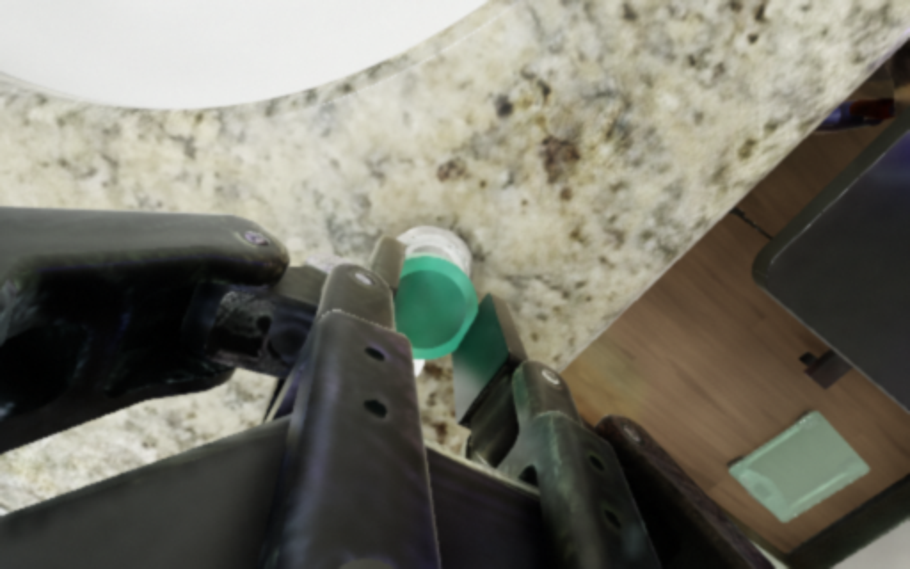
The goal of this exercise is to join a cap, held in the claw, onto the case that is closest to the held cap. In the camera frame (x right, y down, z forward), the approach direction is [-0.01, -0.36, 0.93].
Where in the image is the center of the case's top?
(428, 277)

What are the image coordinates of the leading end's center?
(423, 301)

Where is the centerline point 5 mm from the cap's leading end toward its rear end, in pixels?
(424, 306)

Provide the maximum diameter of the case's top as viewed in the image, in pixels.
80

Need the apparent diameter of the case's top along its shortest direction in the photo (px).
75

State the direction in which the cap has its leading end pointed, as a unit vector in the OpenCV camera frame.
[-0.12, -0.23, 0.97]

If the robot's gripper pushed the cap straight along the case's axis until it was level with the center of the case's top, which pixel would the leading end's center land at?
(426, 284)

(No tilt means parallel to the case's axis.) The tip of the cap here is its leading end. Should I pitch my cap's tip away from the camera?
No.

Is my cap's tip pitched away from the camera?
Yes.

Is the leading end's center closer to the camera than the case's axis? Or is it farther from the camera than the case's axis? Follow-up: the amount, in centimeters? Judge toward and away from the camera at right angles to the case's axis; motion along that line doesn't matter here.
0.24 cm farther

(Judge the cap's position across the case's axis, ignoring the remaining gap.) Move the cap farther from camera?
No

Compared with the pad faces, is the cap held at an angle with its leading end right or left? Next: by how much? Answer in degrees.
0°
